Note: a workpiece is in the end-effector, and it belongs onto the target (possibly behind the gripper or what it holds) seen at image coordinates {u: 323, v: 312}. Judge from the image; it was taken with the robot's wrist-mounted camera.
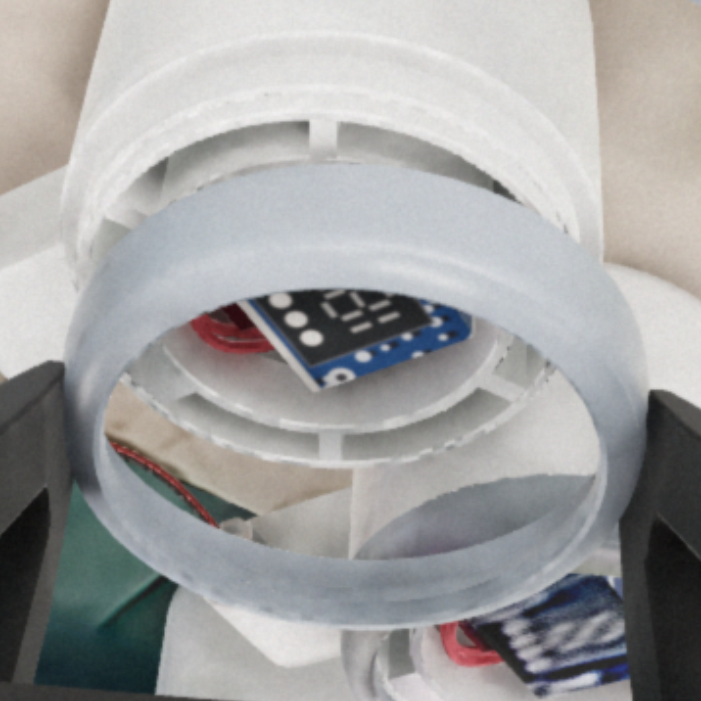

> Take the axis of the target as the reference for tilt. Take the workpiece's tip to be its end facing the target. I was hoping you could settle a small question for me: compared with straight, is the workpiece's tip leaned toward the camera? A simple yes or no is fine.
No

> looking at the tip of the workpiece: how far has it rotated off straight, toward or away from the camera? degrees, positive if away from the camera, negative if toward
+2°

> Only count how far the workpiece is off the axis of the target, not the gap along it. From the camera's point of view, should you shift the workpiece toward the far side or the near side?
The near side

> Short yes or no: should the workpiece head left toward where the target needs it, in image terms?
Yes

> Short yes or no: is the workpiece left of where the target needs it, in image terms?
No

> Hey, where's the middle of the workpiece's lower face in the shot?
(353, 391)

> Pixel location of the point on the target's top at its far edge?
(312, 470)

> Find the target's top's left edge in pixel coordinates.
(73, 292)

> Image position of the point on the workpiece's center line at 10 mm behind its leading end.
(348, 464)

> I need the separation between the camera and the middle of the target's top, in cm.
16.0 cm

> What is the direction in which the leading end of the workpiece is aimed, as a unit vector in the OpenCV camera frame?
[0.07, -0.73, 0.67]

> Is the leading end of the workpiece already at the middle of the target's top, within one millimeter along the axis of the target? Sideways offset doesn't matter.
no

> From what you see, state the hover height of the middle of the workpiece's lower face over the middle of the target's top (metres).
0.0053 m

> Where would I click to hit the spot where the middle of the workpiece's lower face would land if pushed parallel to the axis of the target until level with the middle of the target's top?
(356, 354)

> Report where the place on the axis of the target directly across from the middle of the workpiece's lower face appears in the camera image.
(319, 349)

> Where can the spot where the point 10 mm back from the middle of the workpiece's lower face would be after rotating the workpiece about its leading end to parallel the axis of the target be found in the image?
(348, 466)
